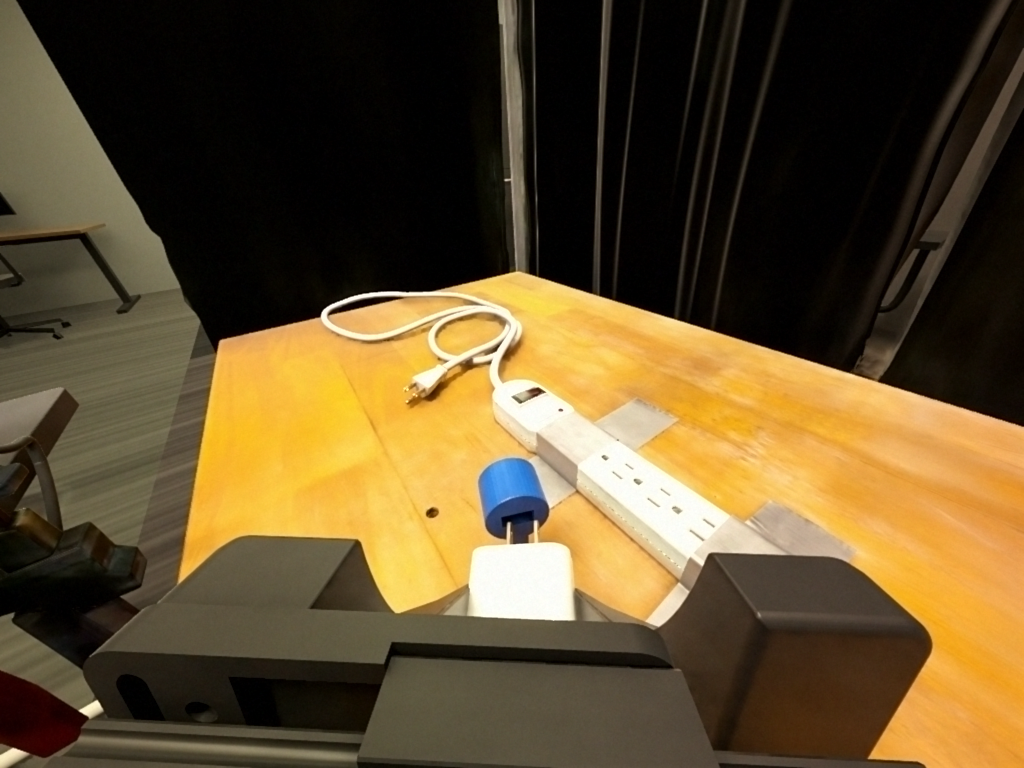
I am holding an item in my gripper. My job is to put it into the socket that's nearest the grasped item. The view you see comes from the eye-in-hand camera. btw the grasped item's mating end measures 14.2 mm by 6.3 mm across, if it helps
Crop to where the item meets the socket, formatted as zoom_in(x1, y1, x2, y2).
zoom_in(420, 470, 600, 650)
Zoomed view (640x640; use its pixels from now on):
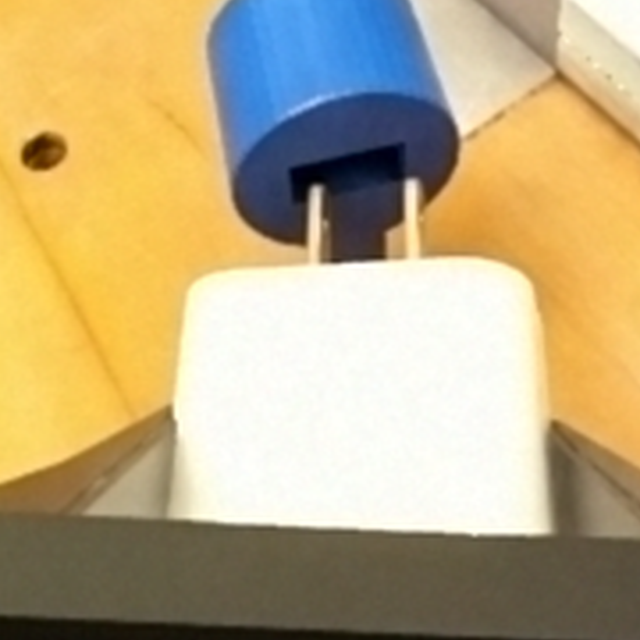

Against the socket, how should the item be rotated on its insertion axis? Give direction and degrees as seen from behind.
Clockwise 11°

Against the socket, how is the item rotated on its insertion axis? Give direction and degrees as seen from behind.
Anticlockwise 11°

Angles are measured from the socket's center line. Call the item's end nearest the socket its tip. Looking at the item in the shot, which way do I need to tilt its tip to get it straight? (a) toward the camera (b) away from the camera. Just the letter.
b

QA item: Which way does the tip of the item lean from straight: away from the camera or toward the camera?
The tip leans 7° toward the camera.

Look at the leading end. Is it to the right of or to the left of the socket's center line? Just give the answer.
Right

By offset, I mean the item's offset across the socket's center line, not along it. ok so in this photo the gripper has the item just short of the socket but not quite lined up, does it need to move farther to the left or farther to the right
farther to the left

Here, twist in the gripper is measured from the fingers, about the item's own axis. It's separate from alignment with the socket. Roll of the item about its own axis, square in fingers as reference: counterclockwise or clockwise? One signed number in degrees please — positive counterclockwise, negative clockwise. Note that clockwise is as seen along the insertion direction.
13

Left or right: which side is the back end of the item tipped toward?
Left

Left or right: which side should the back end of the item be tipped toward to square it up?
Right
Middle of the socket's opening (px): (348, 173)
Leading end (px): (368, 186)
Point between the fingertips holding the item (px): (352, 445)
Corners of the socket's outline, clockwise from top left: (288, 167), (405, 141), (406, 179), (292, 205)
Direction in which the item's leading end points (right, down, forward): [0.04, -0.66, 0.75]
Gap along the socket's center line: 2.3 mm
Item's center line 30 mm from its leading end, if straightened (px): (433, 415)
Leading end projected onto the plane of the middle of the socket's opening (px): (363, 172)
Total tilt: 18°
